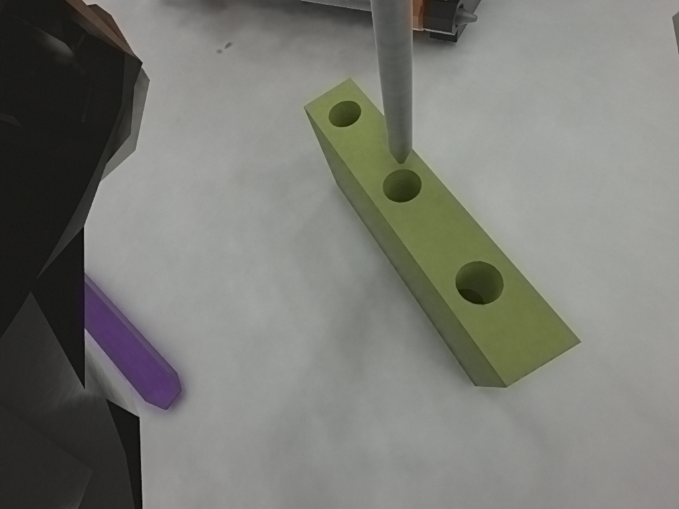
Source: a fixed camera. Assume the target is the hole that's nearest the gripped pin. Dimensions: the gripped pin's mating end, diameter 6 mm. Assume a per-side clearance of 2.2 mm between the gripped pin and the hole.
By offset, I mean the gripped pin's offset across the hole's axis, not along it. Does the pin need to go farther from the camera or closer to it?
Closer to the camera, by 6.7 mm.

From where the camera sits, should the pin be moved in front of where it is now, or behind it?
in front

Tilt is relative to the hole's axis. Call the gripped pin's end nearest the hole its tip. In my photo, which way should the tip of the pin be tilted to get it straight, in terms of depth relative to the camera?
Toward the camera

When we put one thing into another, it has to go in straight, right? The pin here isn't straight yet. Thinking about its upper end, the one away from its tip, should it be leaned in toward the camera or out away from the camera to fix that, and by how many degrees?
Out away from the camera, 5 degrees.
